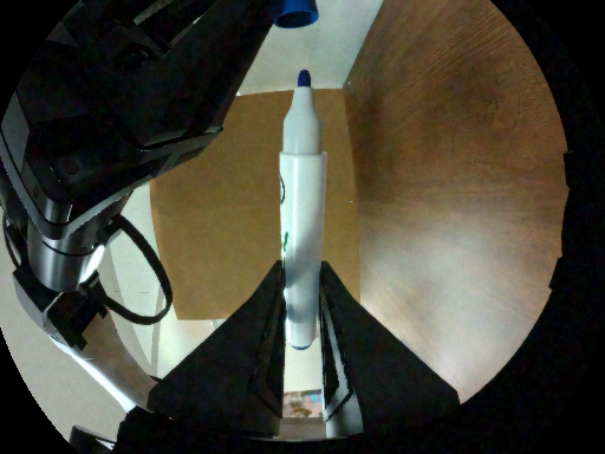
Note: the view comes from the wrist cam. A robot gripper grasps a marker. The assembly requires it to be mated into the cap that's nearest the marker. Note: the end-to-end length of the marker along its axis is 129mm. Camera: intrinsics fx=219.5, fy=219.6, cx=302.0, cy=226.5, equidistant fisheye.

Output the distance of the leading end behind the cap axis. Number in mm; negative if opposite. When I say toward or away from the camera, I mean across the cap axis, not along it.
-4
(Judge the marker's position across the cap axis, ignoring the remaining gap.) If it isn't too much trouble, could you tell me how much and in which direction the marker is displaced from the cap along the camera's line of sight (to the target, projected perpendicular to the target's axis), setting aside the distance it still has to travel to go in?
4 mm toward the camera
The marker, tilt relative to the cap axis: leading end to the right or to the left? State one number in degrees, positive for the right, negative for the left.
+9
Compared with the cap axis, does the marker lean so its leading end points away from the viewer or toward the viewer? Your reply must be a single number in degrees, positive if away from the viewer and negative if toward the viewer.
+1
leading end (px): x=304, y=69
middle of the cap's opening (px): x=296, y=19
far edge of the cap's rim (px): x=297, y=27
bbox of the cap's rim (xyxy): [276, 11, 316, 27]
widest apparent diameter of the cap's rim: 40 px
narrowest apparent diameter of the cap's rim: 16 px
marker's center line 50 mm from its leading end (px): x=302, y=214
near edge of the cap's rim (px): x=294, y=11
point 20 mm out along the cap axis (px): x=305, y=69
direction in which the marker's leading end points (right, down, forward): [0.01, -0.89, -0.45]
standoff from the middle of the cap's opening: 21 mm
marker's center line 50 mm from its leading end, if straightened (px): x=324, y=213
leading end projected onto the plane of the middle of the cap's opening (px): x=294, y=15
